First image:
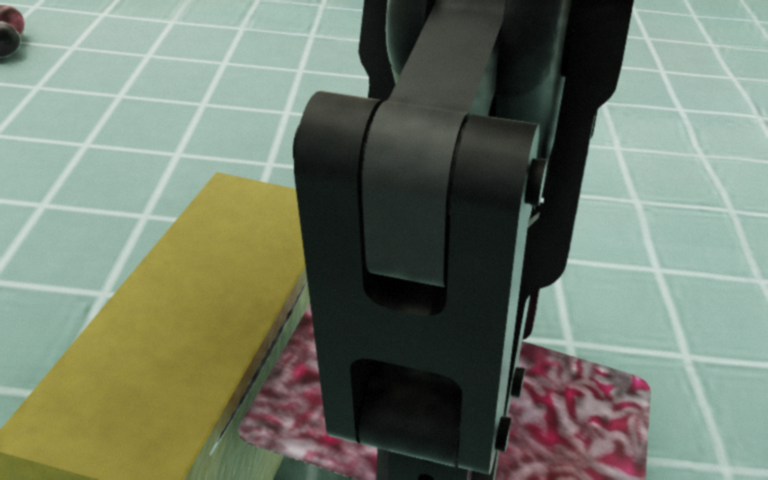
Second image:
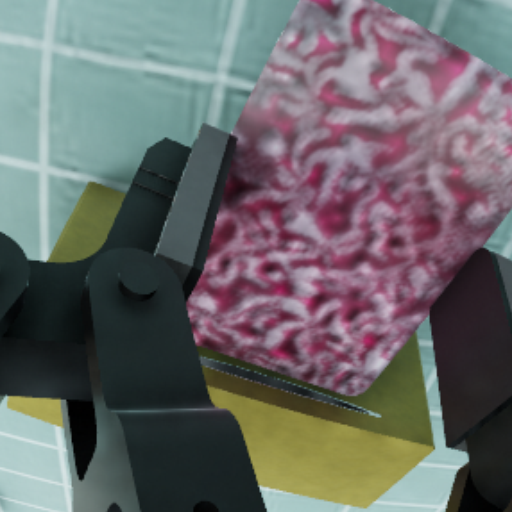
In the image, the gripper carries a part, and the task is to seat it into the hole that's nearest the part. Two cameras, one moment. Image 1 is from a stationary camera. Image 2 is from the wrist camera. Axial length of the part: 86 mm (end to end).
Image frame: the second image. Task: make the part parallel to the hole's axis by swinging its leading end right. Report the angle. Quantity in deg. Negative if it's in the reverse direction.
0
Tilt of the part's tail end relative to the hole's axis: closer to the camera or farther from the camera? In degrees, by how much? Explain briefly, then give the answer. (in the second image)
If it were straight, the part would be seen about 43° from end-on
It's seen about 47° from end-on
Its tail end leans 47 - 43 = 4° farther from the camera, so its leading end points closer to the camera
So: farther, 4°
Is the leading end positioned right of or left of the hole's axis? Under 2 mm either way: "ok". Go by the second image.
left
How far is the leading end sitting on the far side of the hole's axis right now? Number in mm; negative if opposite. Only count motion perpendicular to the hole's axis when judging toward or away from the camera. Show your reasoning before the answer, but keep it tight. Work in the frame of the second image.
The second image: leading end at [254, 365], hole at [262, 379]
The first image: leading end at [281, 352], hole at [268, 353]
Let g be the gap along the axis, d the offset away from the second image's camera, and s the offset to the right in the second image
s ≈ -3.4 mm
In the second image it looks 1.8 mm out along the axis: 0.68 g + 0.74 d + 0.01 s = 1.8
In the first image it looks 3.0 mm out along the axis: 0.97 g + 0.1 d - 0.23 s = 3.0
Solving: g = 2.2 mm, d = 0.4 mm
So: +0.4
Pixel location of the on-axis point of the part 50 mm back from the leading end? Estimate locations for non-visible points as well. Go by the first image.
[487, 417]
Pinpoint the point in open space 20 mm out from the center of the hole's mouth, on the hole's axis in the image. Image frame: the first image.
[350, 373]
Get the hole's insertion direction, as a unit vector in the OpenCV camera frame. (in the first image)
[-0.96, -0.21, 0.16]
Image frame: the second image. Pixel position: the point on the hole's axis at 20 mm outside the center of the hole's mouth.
[296, 328]
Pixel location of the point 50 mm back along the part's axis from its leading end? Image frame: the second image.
[357, 205]
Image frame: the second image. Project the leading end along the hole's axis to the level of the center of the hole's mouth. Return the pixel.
[251, 370]
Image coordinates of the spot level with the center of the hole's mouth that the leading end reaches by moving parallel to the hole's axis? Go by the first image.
[272, 350]
